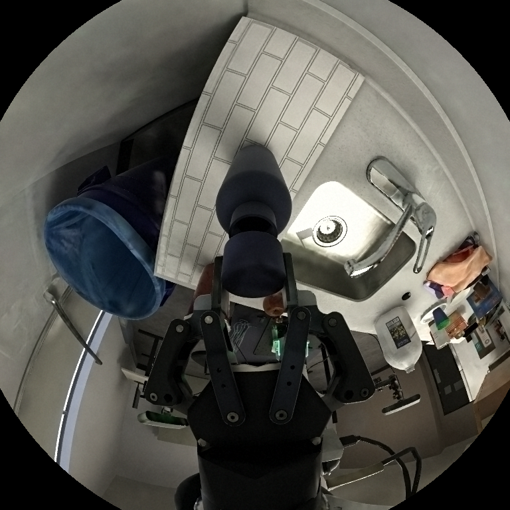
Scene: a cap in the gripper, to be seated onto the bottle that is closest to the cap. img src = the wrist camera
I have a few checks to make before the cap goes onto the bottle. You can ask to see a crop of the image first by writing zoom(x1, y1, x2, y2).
zoom(180, 180, 300, 300)
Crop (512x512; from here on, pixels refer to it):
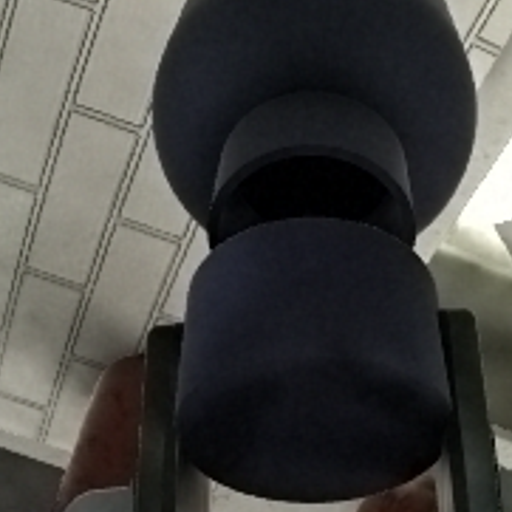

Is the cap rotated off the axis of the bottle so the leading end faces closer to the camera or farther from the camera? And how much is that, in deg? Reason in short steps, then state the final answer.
If it were straight, the cap would be seen about 39° from end-on
It's seen about 49° from end-on
Its rear end leans 49 - 39 = 10° farther from the camera, so its leading end points closer to the camera
Answer: Closer, 10 degrees

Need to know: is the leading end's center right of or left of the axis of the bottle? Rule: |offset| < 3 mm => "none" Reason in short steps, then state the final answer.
Leading end at (312, 304), bottle at (311, 237)
Gap along the axis ≈ 10.1 mm
Pushed straight on, it lands at (313, 269)
Its miss has a component of 2.2 px right
Scale that way ≈ 5.66 px/mm
Offset = 2.2 / 5.66 = 0.4 mm
Answer: none

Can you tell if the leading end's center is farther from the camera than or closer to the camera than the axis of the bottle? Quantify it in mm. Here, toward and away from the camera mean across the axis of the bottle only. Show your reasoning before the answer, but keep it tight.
Leading end at (312, 304), bottle at (311, 237)
Gap along the axis ≈ 10.1 mm
Pushed straight on, it lands at (313, 269)
Its miss has a component of 32.0 px farther from the camera
Scale that way ≈ 4.61 px/mm
Offset = 32.0 / 4.61 = 6.9 mm
Answer: Farther, 6.9 mm

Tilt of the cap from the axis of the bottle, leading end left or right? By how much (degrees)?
Left, 2 degrees

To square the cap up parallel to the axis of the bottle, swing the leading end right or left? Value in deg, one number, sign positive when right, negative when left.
2

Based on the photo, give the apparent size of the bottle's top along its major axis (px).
208 px

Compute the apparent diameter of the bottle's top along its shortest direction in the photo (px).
172 px

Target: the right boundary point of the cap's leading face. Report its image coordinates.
(436, 304)

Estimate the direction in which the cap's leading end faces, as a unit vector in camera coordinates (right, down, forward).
[-0.02, -0.77, 0.64]

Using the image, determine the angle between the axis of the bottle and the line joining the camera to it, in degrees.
34 degrees

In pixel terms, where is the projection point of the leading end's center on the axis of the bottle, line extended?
(310, 271)

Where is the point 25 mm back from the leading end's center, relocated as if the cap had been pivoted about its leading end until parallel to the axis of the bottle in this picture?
(310, 410)

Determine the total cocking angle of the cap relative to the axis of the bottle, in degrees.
11 degrees
